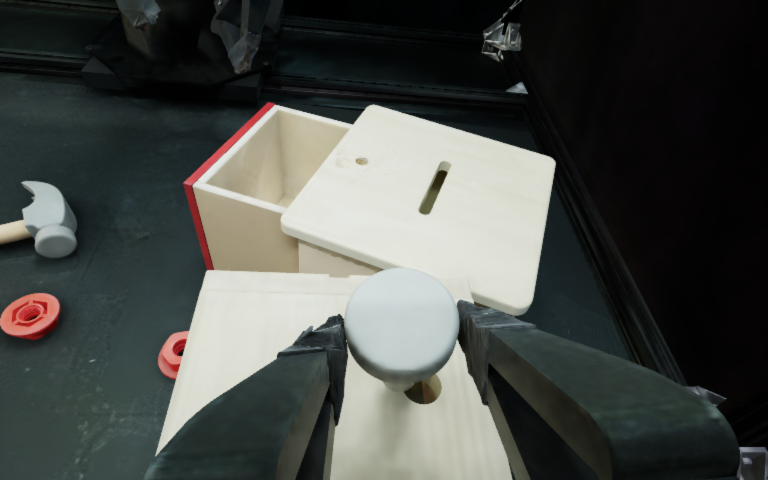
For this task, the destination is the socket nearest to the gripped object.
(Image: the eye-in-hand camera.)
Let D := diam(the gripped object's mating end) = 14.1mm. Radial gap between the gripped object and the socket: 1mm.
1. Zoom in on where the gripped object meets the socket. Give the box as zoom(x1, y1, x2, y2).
zoom(310, 290, 470, 450)
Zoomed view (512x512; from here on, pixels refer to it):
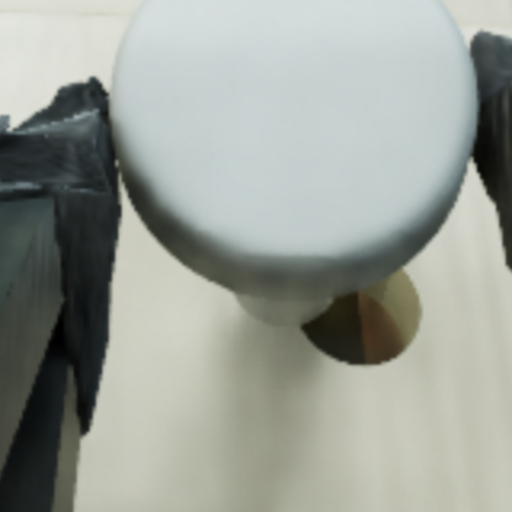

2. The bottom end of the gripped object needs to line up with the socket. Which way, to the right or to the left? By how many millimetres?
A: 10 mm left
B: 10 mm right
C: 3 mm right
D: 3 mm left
B

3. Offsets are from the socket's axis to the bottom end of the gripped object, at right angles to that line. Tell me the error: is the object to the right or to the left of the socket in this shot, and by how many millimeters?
To the left, 10 millimeters

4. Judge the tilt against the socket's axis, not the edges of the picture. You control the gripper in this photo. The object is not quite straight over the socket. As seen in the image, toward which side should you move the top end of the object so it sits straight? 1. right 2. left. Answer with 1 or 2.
1

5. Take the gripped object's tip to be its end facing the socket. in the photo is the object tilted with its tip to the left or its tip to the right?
right

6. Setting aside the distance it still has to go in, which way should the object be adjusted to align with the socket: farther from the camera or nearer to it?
Farther

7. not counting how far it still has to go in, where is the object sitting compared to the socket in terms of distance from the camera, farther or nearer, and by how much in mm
nearer, 5 mm

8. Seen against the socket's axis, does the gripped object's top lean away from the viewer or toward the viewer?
toward
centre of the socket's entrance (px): (357, 303)
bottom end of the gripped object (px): (284, 270)
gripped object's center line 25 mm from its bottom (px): (288, 199)
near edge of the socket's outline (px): (340, 361)
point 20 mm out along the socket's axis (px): (386, 224)
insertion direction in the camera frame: [-0.11, 0.69, 0.72]
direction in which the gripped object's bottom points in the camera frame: [0.01, 0.54, 0.84]
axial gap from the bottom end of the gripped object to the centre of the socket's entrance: 10 mm
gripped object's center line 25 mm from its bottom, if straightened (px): (315, 160)
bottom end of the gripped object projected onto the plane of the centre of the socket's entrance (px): (273, 309)
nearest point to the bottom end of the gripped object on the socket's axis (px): (372, 264)
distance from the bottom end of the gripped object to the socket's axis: 11 mm
